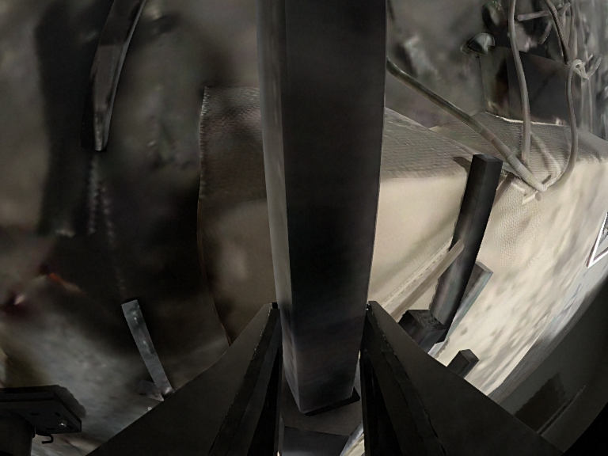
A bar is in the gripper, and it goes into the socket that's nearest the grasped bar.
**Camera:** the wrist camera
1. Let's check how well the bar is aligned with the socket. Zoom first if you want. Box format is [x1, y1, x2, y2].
[150, 206, 400, 456]
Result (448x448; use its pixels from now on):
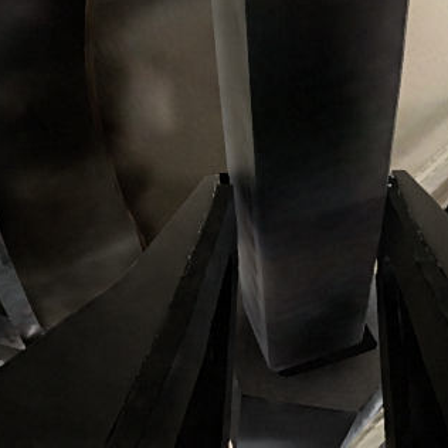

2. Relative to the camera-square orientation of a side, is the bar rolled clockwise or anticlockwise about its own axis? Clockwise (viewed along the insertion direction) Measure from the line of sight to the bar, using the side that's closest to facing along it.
anticlockwise

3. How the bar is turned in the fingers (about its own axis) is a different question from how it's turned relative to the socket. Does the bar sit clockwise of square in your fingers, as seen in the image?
No

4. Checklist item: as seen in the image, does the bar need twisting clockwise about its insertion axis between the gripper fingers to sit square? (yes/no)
Yes

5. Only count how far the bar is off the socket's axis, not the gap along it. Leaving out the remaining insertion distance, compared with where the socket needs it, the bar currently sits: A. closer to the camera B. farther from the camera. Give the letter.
A

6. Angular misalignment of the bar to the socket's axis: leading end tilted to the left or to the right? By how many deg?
6 degrees right

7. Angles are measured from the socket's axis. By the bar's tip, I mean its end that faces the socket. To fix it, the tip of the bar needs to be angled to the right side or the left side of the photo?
It needs to be angled to the left side.

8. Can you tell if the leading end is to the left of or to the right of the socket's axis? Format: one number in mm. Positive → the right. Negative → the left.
-2.5

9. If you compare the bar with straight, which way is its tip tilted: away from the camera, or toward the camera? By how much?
Away from the camera, 2 degrees

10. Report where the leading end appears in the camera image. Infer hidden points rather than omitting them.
(301, 322)

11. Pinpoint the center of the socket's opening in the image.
(312, 325)

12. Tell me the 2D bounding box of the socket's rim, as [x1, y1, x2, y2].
[247, 276, 379, 379]

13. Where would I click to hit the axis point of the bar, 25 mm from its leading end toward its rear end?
(302, 254)

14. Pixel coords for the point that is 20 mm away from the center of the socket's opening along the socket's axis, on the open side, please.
(325, 272)

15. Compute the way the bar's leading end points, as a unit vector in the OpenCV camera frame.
[0.02, 0.86, 0.50]

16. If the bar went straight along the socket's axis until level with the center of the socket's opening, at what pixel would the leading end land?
(300, 326)
